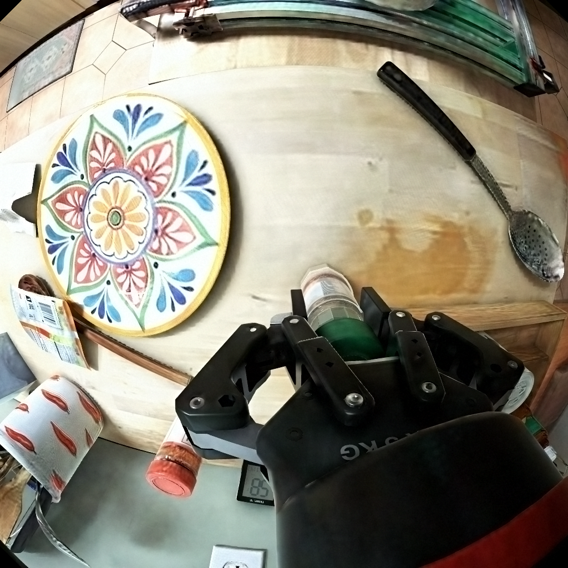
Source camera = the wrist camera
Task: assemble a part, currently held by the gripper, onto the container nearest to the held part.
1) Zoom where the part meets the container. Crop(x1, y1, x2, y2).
crop(290, 270, 420, 400)
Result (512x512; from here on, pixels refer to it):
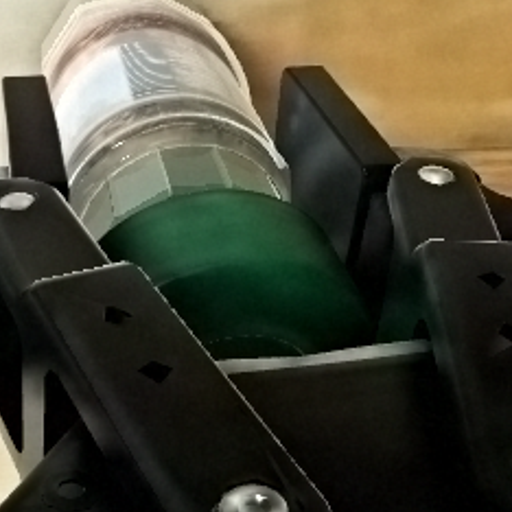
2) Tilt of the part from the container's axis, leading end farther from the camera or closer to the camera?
Closer
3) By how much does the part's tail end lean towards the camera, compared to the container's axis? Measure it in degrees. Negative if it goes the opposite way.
-9
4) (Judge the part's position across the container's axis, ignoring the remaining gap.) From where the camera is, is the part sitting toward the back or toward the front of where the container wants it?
front
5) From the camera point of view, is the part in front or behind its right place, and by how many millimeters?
In front, 2.2 mm
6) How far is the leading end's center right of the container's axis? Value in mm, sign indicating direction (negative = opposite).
0.0
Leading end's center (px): x=203, y=305
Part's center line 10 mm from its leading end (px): x=217, y=353
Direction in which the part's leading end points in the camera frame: [-0.01, -0.44, 0.90]
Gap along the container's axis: 8.5 mm
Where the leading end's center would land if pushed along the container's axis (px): x=194, y=275
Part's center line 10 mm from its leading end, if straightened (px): x=214, y=344
